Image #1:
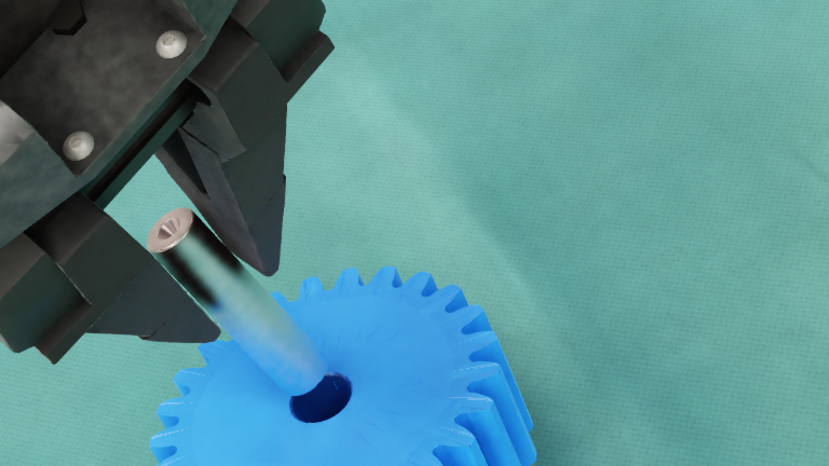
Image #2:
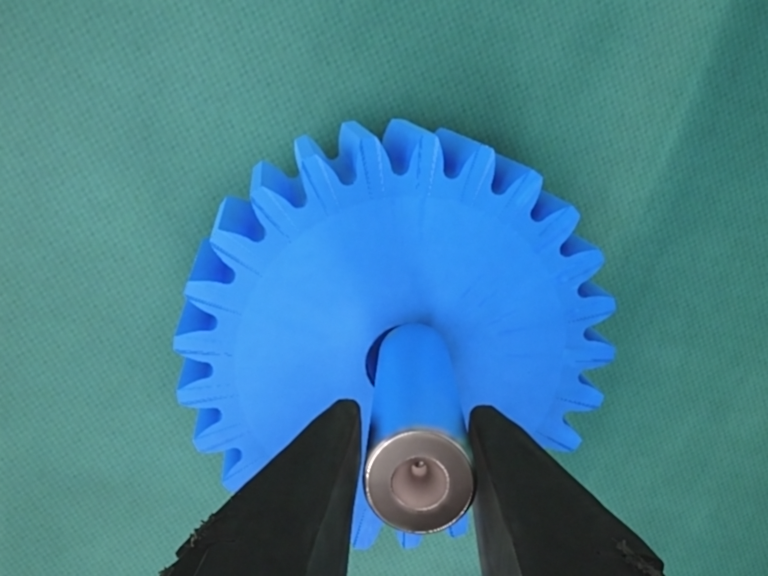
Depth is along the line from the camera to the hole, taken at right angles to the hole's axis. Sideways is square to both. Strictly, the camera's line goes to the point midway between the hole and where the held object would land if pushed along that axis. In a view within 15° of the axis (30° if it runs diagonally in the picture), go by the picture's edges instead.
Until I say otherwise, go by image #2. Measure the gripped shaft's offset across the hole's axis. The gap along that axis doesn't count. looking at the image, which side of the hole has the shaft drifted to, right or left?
right
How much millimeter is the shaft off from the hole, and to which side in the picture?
1.7 mm to the right
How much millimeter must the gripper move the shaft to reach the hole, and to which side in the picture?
1.7 mm to the left
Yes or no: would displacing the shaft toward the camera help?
No
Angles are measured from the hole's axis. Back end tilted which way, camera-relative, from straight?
Toward the camera.
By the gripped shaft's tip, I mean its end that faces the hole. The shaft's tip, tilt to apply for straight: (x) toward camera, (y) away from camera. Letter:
x
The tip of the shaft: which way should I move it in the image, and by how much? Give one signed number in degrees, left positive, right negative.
6°
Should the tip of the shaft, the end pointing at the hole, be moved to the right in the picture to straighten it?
No
